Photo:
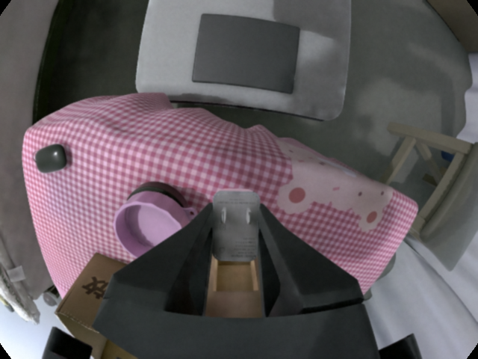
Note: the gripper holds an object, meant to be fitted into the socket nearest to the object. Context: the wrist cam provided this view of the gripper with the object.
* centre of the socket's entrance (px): (234, 265)
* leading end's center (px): (235, 249)
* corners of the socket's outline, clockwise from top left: (216, 245), (251, 245), (258, 290), (212, 291)
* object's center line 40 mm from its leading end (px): (236, 190)
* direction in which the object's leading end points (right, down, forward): [-0.03, 1.00, -0.02]
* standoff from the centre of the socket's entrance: 16.3 mm
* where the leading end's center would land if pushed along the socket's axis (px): (234, 265)
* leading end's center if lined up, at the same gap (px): (234, 249)
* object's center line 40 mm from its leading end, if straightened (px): (235, 196)
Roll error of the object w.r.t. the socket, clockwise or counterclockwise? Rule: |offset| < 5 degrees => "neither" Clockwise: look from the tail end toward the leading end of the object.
neither
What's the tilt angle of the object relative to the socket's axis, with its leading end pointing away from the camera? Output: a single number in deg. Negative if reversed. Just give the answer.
-22
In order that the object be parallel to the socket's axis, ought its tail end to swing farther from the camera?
no
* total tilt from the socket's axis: 22 degrees
